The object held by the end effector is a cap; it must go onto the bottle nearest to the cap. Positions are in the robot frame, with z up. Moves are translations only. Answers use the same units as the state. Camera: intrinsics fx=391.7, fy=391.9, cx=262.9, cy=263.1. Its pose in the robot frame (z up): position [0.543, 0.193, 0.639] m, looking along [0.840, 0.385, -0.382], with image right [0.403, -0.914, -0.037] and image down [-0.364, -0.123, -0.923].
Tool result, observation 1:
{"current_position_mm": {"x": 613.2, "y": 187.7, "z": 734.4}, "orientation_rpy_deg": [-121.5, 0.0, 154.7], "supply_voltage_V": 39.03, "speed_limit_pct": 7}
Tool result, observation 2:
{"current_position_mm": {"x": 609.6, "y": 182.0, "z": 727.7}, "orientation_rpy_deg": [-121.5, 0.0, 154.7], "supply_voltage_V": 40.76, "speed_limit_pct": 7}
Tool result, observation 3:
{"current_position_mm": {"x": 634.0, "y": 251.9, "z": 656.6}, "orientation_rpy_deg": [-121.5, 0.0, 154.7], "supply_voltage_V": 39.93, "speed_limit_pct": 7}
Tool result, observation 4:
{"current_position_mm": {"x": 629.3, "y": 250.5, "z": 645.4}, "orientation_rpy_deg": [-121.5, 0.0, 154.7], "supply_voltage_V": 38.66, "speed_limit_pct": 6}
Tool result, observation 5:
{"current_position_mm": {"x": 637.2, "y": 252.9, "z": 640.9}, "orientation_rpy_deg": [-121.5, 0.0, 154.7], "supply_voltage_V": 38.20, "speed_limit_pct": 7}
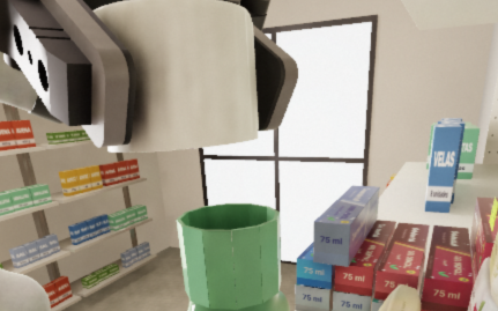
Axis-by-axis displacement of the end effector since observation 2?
{"x": 27.6, "y": 70.9, "z": -86.8}
